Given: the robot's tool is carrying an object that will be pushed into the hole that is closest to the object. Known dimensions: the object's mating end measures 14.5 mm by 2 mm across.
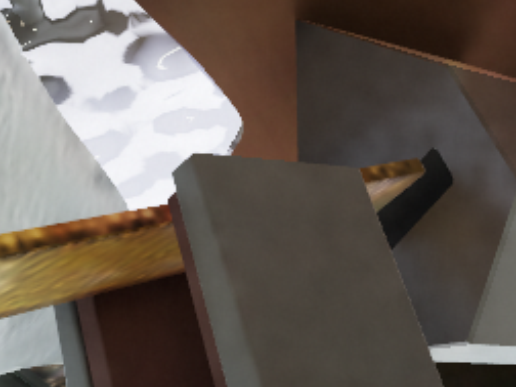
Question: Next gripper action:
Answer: Swing the object's rear end 14° up in the image and 9° away from the camera, pivoting on its leading end. Roll it 10° counterclockwise, as seen from its rear end. Move the object 2.1 mm down in the image. Then slide it straight in.
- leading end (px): (388, 193)
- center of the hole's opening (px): (398, 213)
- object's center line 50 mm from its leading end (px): (32, 273)
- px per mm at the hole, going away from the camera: 6.0
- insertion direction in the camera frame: [0.77, 0.16, 0.62]
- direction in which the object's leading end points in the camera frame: [0.68, -0.09, 0.72]
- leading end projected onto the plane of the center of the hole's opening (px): (398, 195)
